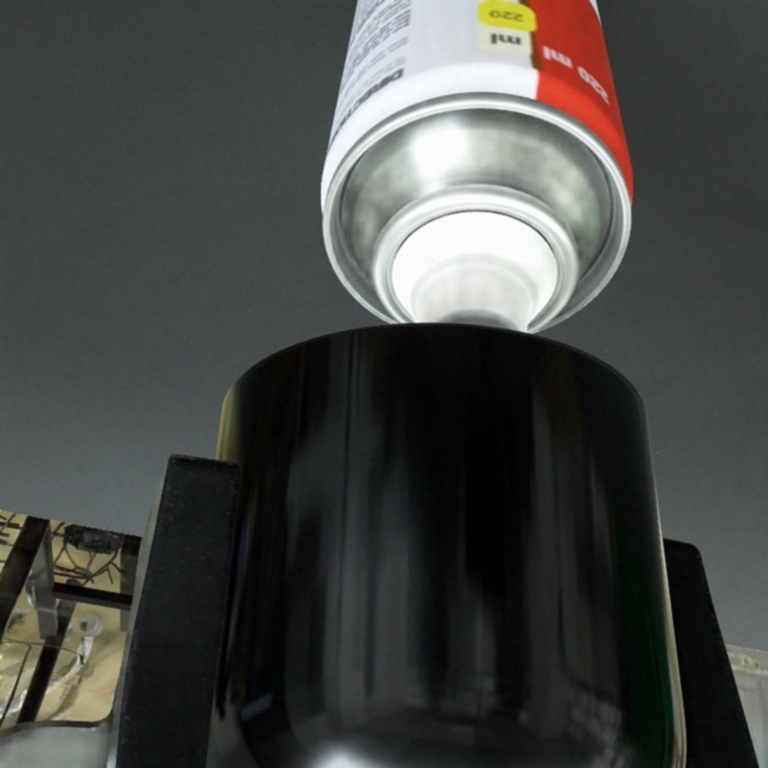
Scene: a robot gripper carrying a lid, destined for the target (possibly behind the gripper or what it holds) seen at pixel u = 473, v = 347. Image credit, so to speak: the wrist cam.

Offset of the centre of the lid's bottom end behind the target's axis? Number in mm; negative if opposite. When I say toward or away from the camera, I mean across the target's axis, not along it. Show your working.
Leading end at [431, 434], target at [473, 347]
Gap along the axis ≈ 18.8 mm
Pushed straight on, it lands at [435, 329]
Its miss has a component of 17.5 px toward the viewer
Scale that way ≈ 4.8 px/mm
Offset = 17.5 / 4.8 = 3.6 mm
Answer: -3.6
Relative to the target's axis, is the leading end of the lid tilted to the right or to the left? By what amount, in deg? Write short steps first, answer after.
Leading end at [431, 434]
30 mm back along its center line: [428, 681]
If it were straight, that would be at [421, 665]
The difference has a component of 5.9 px to the right
At about 9.36 px/mm, that's 5.9 / 9.36 = 0.6 mm
Its back end leans asin(0.6 / 30) = 1° that way, so its leading end points to the left
Answer: left, 1 degree
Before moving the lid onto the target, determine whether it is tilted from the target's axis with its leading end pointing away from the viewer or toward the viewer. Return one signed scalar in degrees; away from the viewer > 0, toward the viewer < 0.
-12
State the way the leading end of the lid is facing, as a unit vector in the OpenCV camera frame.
[0.04, -0.88, 0.48]
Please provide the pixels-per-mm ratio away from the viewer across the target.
4.7
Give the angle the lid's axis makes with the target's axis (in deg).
12 degrees
